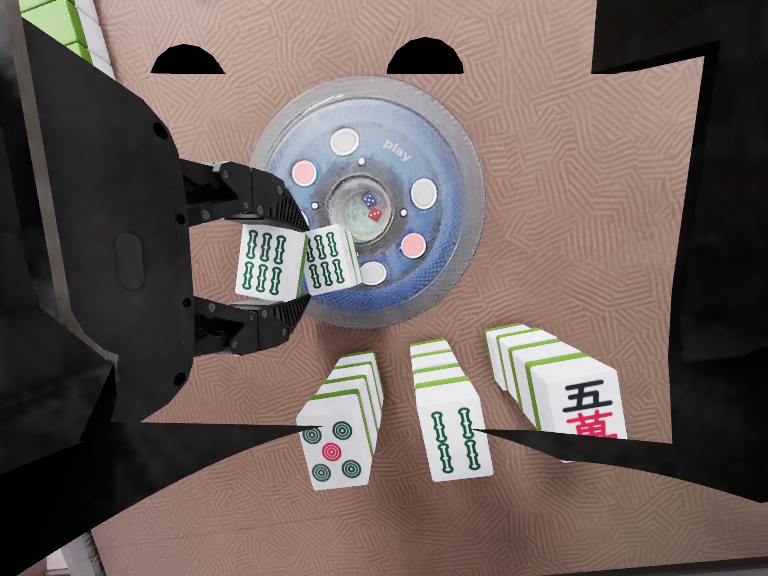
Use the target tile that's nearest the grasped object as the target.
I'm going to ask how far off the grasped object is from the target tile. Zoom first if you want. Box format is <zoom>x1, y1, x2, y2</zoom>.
<zoom>170, 160, 380, 370</zoom>
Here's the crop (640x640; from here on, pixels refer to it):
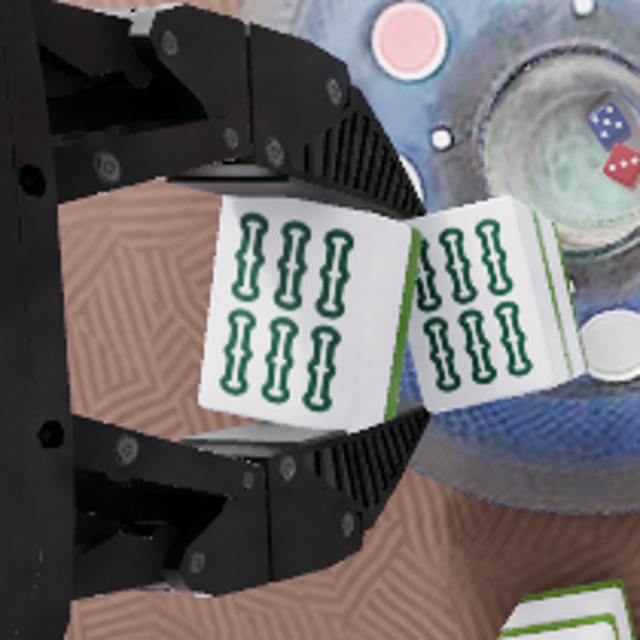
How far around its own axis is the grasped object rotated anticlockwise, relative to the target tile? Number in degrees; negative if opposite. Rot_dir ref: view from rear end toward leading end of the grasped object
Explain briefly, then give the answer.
Across its leading end, its midline runs from [329, 409] to [356, 215]
Matched to the target tile, that would run from [366, 409] to [317, 216]
So it's rolled about 23° clockwise
So: -23
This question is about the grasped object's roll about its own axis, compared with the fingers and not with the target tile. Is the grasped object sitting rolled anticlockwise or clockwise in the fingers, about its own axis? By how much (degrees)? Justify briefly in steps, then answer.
Across its leading end, its midline runs from [329, 409] to [356, 215]
Square in the fingers, that would run from [345, 411] to [339, 214]
So it's rolled about 10° clockwise
So: Clockwise, 10°
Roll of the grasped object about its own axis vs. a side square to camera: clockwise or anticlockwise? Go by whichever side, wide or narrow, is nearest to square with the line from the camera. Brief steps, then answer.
Across its leading end, its midline runs from [329, 409] to [356, 215]
Square to the camera, that would run from [345, 411] to [339, 214]
So it's rolled about 10° clockwise
So: Clockwise
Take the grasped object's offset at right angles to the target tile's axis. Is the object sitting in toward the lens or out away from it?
out
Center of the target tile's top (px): [467, 306]
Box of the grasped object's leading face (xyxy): [262, 202, 425, 423]
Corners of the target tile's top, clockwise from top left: [377, 225], [512, 192], [557, 387], [424, 415]
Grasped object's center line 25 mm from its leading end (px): [285, 313]
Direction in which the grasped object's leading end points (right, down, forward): [0.06, -0.10, 0.99]
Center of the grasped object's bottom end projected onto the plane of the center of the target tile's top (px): [348, 314]
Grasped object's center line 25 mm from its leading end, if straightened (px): [283, 313]
